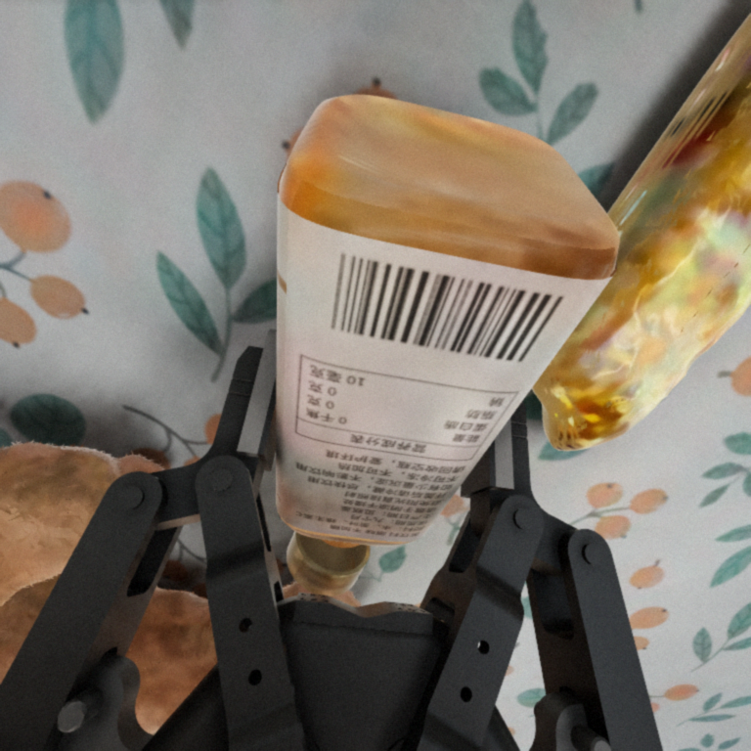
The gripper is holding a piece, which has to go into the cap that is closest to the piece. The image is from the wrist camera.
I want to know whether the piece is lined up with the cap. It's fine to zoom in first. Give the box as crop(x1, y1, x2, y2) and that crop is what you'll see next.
crop(170, 280, 570, 680)
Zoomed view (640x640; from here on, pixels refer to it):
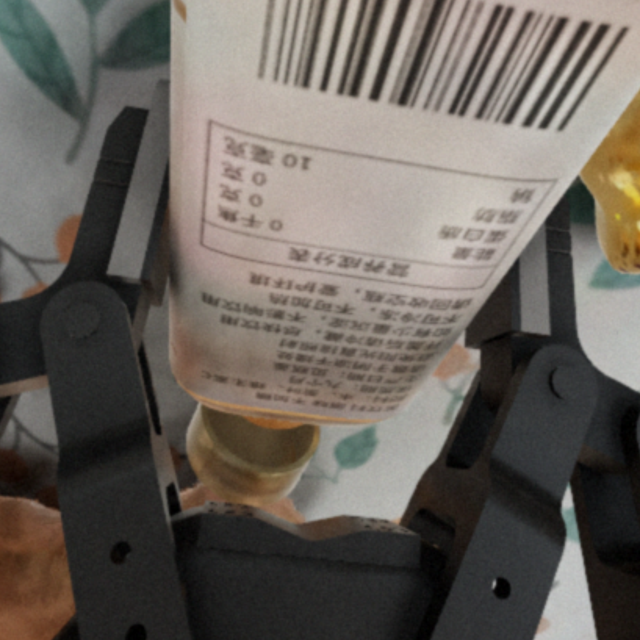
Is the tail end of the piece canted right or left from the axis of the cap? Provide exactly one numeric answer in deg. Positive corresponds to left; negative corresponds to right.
4
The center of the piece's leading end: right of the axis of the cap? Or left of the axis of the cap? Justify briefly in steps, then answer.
Leading end at [279, 369], cap at [262, 415]
Gap along the axis ≈ 21.7 mm
Pushed straight in, it lands at [255, 417]
Its miss has a component of 5.3 px left
Scale that way ≈ 3.16 px/mm
Offset = 5.3 / 3.16 = 1.7 mm
Answer: left
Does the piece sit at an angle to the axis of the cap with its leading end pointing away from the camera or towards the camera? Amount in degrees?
23° away
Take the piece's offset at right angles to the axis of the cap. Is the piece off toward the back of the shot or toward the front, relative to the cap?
Toward the front
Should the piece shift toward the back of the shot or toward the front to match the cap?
Toward the back
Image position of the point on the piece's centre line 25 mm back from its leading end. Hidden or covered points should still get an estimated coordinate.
[290, 331]
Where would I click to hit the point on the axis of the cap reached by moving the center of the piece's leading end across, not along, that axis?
[285, 368]
